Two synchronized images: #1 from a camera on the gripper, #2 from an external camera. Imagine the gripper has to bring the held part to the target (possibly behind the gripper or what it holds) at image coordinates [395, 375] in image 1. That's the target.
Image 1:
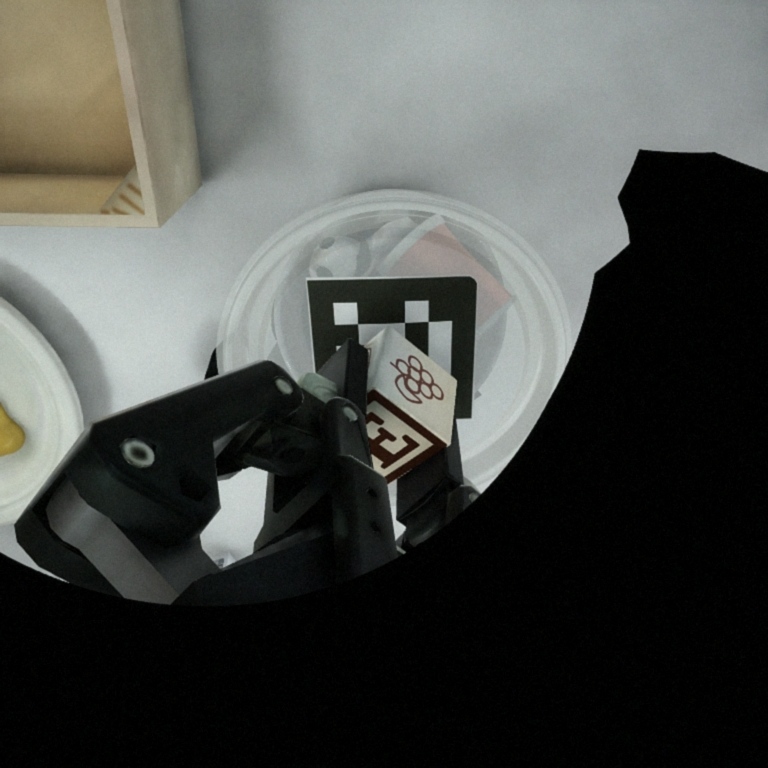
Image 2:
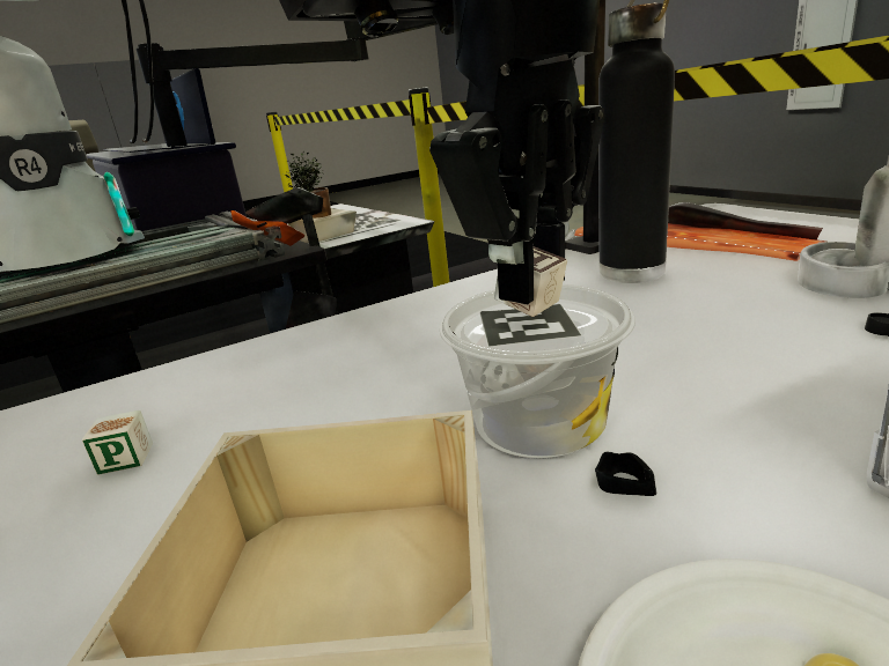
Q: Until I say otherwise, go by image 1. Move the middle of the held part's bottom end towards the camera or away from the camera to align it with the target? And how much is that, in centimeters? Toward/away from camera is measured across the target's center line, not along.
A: 0.45 cm away
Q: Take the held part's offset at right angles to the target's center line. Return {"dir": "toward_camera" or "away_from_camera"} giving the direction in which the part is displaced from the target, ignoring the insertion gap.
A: {"dir": "toward_camera"}
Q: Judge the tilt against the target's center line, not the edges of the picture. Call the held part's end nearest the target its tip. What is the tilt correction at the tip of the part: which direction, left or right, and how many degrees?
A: Left, 10°
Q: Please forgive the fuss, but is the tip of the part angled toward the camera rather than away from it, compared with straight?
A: Yes
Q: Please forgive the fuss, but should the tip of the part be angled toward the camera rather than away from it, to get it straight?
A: No
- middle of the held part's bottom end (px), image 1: (392,376)
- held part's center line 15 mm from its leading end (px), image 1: (386,407)
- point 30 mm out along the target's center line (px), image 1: (397,424)
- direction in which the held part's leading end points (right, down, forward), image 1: [0.15, -0.64, 0.75]
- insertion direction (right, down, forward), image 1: [-0.01, -0.50, 0.87]
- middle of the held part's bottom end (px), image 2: (526,300)
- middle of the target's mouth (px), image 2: (533,313)
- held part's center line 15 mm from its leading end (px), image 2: (530,279)
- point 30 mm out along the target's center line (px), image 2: (531,267)
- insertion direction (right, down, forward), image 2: [0.11, 0.91, 0.39]
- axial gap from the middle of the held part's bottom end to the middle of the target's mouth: 0.91 cm
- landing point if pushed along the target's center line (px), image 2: (527,314)
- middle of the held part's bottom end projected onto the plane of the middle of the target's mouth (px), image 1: (392,363)
